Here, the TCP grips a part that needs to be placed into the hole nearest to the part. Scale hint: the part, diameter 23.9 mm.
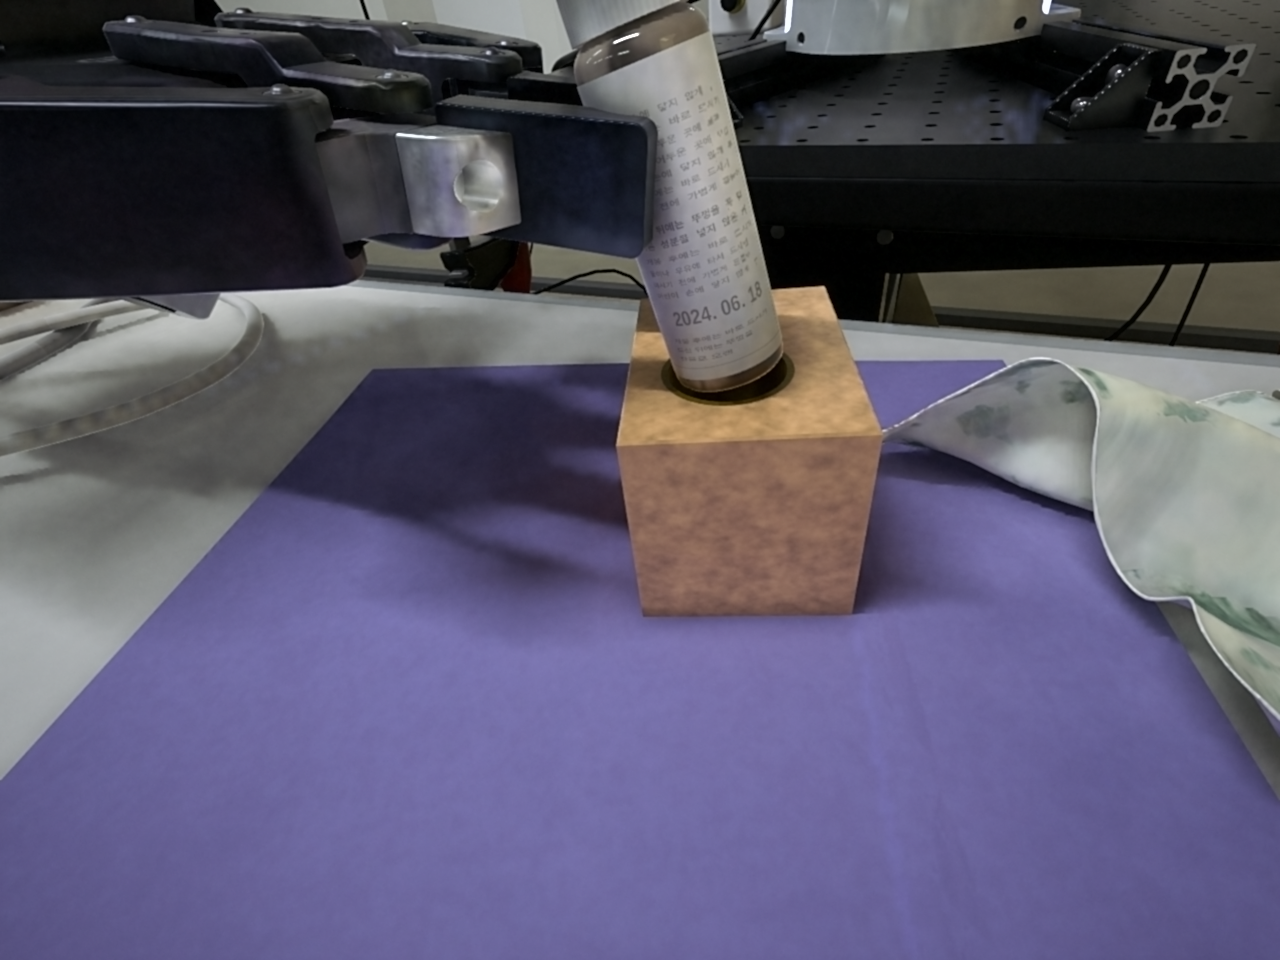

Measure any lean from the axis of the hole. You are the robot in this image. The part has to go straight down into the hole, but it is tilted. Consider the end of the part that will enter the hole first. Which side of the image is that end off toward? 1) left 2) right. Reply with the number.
2
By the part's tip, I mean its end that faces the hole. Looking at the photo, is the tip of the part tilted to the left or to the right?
To the right.
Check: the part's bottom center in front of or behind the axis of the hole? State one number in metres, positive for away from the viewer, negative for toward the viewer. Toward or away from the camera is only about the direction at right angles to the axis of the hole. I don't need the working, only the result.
-0.003
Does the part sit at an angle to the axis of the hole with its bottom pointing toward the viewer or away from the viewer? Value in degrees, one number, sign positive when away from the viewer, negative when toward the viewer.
-4
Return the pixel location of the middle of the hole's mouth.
[726, 369]
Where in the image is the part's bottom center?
[731, 366]
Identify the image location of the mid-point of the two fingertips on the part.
[671, 168]
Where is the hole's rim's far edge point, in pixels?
[726, 341]
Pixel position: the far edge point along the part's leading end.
[731, 344]
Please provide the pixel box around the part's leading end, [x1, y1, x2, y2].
[680, 340, 784, 395]
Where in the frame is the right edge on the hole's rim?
[787, 367]
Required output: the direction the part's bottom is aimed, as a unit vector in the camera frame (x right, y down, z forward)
[0.33, 0.78, 0.53]
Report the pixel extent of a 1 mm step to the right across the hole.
4.5
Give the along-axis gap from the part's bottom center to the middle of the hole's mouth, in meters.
0.003
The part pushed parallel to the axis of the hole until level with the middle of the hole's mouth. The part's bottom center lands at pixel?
[731, 376]
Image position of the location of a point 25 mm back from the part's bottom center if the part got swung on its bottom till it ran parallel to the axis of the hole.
[729, 252]
